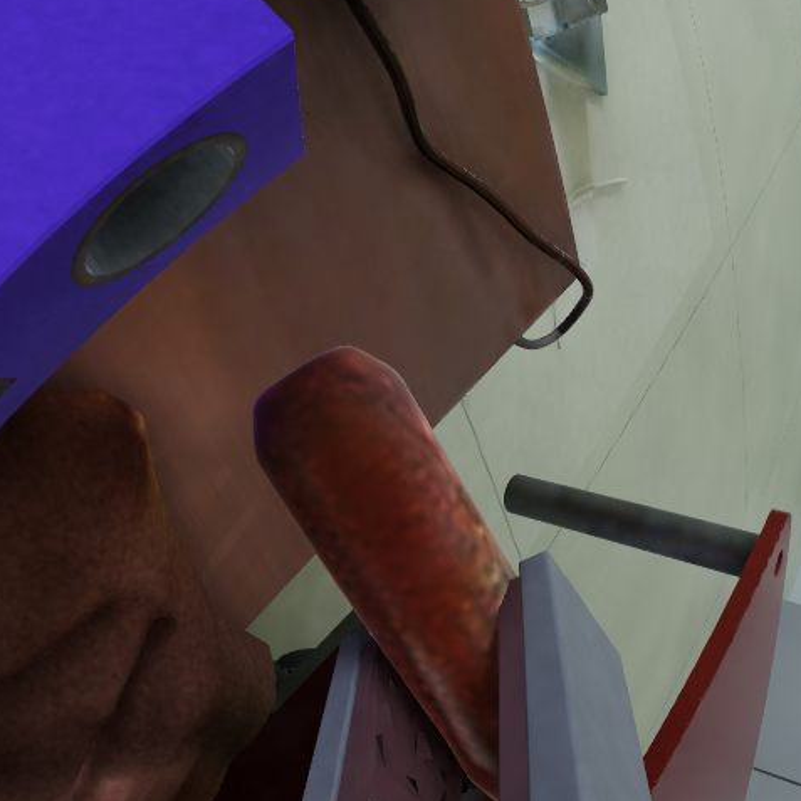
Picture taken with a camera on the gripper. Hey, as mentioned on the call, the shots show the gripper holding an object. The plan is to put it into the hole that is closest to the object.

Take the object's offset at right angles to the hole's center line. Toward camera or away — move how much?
2 mm away from the camera.

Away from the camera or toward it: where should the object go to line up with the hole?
Away from it

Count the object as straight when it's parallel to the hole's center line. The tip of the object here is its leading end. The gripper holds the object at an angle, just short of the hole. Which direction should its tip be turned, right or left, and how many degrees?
Left, 9 degrees

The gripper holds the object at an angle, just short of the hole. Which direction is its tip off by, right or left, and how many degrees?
Right, 9 degrees

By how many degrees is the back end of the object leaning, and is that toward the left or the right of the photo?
9°, toward the left.
